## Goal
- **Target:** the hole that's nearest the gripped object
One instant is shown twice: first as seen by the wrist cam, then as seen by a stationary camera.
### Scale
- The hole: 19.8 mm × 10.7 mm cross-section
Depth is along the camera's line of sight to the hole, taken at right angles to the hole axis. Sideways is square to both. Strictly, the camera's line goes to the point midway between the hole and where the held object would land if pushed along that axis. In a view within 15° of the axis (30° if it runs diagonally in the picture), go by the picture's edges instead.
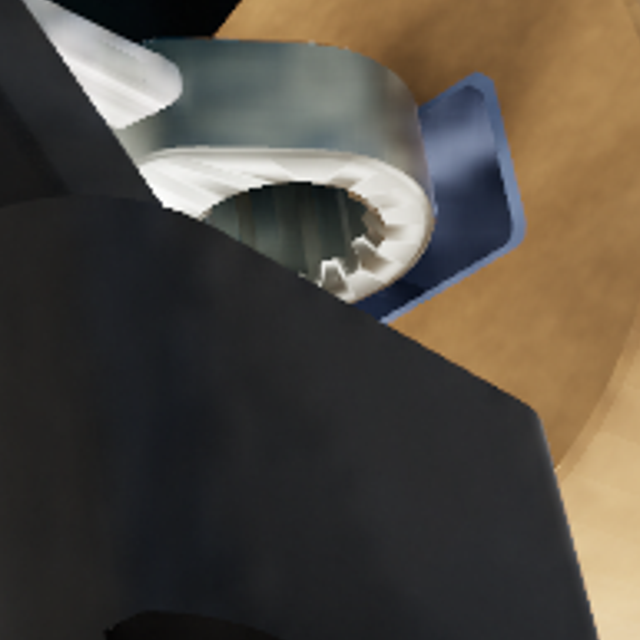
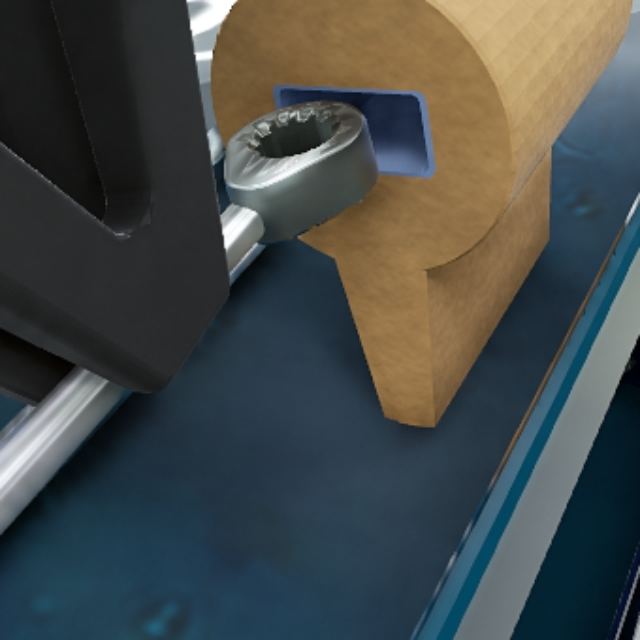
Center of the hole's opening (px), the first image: (372, 233)
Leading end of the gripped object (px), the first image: (382, 230)
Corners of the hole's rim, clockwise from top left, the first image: (239, 228), (479, 76), (516, 238), (266, 387)
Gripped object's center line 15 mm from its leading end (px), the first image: (189, 141)
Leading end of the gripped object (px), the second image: (334, 127)
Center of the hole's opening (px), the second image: (353, 131)
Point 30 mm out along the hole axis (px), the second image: (221, 257)
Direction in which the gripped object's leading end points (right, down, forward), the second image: [0.40, -0.59, 0.70]
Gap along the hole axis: 1 mm
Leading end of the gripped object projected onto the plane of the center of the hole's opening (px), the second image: (339, 122)
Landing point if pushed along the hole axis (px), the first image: (397, 235)

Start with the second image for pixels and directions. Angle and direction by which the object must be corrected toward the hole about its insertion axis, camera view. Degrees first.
1.9° clockwise

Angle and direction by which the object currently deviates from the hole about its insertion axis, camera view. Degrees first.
1.9° counterclockwise

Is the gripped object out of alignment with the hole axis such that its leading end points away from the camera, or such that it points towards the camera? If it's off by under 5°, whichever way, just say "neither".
neither

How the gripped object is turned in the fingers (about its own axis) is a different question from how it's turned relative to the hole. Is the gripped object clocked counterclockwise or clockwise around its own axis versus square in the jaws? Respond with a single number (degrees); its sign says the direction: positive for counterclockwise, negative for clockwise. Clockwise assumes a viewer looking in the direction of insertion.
-8.2

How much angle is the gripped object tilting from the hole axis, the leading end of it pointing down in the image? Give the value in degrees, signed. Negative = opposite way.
-3.5

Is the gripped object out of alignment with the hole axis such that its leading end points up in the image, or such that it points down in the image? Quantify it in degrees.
3.5° up

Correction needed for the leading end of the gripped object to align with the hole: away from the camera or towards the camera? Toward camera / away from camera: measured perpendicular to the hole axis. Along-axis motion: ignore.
Towards

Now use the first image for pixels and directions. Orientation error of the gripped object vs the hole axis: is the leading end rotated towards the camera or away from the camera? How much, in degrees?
3.1° towards

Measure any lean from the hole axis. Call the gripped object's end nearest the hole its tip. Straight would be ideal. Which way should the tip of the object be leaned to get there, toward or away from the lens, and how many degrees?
Away from the lens, 3.1°
